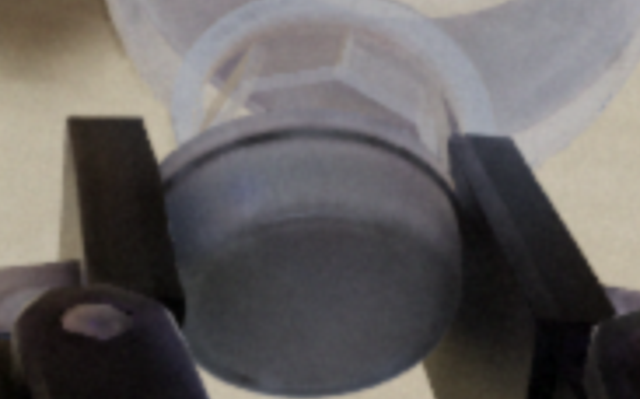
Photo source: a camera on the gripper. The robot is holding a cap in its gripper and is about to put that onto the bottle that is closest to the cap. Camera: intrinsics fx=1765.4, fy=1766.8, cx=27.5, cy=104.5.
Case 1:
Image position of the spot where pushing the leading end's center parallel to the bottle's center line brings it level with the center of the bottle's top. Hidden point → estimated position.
(298, 197)
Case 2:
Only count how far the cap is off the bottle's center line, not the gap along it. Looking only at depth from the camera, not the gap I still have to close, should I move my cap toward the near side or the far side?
Toward the near side.
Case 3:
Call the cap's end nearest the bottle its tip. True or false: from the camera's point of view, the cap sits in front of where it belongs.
False
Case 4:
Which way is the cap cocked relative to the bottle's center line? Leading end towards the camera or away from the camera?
towards
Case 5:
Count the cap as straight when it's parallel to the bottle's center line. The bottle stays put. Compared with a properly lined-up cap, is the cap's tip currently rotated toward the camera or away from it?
The tip is rotated 5° toward the camera.
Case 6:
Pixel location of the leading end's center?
(293, 220)
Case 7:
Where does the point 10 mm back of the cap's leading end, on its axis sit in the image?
(305, 298)
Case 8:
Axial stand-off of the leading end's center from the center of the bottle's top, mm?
4 mm
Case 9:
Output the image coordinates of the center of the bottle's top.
(320, 177)
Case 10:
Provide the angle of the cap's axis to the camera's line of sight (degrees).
43
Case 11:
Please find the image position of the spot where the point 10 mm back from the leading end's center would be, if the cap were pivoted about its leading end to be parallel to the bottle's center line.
(276, 286)
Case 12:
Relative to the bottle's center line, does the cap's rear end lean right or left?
right
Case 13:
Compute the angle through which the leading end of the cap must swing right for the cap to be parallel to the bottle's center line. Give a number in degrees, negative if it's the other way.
15
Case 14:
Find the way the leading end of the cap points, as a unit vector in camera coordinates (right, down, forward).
[0.01, -0.63, 0.78]
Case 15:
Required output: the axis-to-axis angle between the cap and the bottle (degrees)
16
